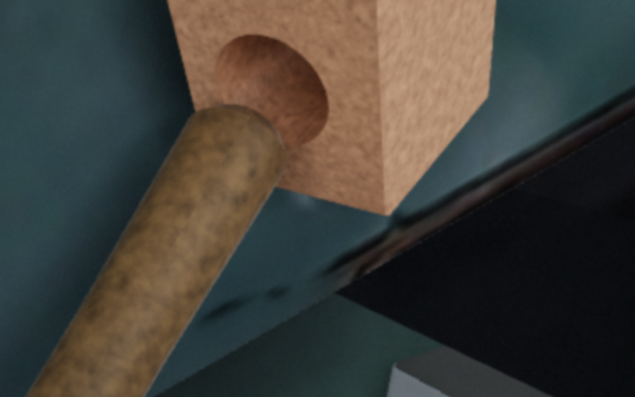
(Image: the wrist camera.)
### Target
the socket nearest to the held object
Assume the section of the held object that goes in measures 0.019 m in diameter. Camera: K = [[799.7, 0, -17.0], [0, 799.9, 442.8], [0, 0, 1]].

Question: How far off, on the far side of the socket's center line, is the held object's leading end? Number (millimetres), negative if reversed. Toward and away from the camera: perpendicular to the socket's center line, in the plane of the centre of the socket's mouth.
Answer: +6.3
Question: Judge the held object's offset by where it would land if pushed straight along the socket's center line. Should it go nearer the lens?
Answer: Yes
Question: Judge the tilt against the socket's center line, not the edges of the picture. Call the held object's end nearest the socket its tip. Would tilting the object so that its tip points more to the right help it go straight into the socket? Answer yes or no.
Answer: yes
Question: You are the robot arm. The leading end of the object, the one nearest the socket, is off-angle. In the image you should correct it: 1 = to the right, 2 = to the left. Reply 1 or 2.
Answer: 1
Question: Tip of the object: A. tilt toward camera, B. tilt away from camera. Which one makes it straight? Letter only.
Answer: B
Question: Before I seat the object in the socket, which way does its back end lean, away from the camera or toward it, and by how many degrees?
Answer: Away from the camera, by 3 degrees.
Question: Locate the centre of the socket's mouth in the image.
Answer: (269, 92)
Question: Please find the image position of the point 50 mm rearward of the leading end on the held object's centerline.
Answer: (100, 373)
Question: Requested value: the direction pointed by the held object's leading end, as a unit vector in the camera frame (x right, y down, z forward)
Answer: [0.52, -0.85, 0.08]
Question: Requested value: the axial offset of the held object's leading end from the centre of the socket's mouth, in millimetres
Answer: 4.0 mm
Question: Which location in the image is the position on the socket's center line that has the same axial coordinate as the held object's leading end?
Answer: (255, 109)
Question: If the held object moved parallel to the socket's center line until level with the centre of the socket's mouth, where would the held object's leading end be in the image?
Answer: (257, 116)
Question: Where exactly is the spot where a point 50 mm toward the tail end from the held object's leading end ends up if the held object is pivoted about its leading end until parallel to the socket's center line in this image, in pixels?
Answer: (61, 338)
